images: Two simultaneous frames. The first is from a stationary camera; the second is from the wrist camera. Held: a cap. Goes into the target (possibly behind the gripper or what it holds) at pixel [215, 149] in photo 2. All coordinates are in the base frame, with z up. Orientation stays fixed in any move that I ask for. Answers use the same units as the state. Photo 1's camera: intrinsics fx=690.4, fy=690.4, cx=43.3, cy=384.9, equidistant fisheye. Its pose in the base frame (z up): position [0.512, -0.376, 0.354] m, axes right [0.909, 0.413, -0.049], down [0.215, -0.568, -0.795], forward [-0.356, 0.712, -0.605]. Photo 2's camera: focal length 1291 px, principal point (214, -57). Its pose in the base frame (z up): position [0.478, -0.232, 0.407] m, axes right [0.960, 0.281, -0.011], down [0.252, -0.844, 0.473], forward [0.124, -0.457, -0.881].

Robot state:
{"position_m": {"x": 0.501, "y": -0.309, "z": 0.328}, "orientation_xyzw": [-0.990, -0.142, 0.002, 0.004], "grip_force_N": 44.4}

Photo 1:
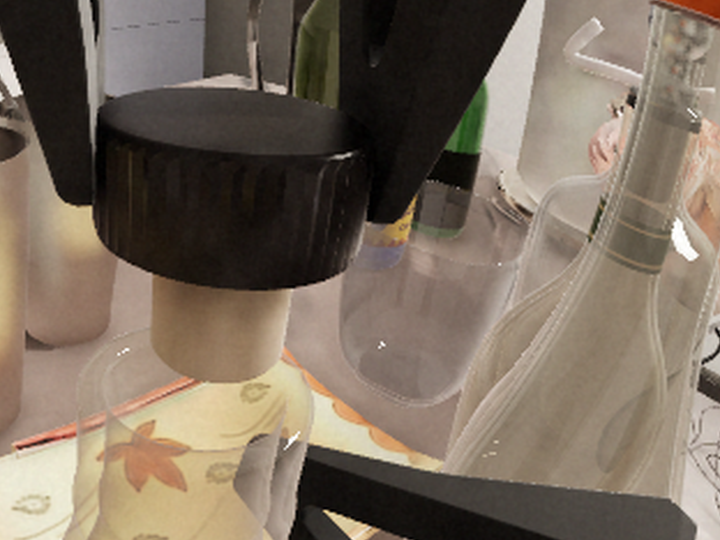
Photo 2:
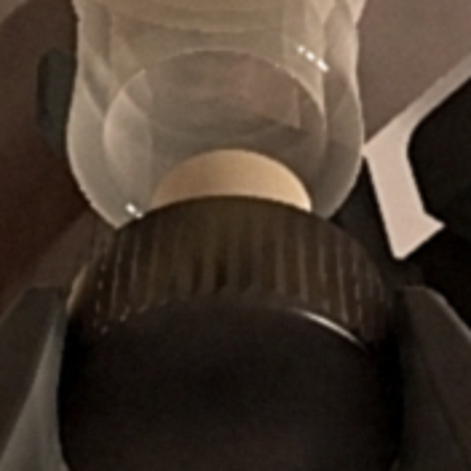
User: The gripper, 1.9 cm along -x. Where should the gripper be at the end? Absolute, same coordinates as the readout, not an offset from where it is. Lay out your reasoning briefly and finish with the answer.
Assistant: Now at {"x": 0.501, "y": -0.309, "z": 0.328}
Move by {"x": -0.019, "y": 0.000, "z": 0.000}
x: 0.501 - 0.019 = 0.482
y: -0.309 + 0.000 = -0.309
z: 0.328 + 0.000 = 0.328
=> {"x": 0.482, "y": -0.309, "z": 0.328}

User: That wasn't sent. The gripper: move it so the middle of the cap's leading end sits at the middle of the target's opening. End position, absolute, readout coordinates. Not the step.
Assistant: {"x": 0.499, "y": -0.308, "z": 0.321}
